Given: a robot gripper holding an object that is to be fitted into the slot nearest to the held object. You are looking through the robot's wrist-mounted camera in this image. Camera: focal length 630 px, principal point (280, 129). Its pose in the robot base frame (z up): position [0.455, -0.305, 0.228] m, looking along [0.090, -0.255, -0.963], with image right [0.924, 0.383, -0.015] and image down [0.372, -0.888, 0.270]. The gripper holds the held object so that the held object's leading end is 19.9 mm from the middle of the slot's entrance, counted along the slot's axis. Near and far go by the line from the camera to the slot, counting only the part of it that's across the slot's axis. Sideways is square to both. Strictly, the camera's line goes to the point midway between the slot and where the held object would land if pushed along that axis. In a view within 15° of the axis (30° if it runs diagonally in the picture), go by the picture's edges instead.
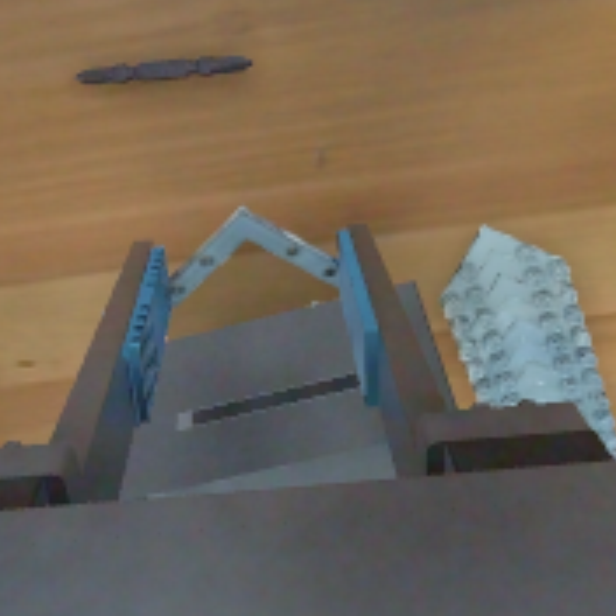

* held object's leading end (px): (257, 296)
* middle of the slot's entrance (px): (280, 398)
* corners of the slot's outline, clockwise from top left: (191, 411), (369, 369), (372, 384), (191, 426)
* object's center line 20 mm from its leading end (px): (248, 248)
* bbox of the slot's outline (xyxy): [191, 369, 372, 426]
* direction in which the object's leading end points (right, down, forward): [0.10, 0.82, 0.56]
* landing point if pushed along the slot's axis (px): (274, 334)

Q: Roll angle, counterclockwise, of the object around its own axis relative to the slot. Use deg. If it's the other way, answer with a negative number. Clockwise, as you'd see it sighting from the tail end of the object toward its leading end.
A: -1

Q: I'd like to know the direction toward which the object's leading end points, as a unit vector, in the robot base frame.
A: [0.45, -0.83, -0.32]

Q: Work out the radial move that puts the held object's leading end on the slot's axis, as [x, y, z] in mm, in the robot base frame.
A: [4.7, -6.3, 19.8]

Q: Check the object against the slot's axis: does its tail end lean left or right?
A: right

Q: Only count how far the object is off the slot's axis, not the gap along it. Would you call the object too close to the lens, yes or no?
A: No
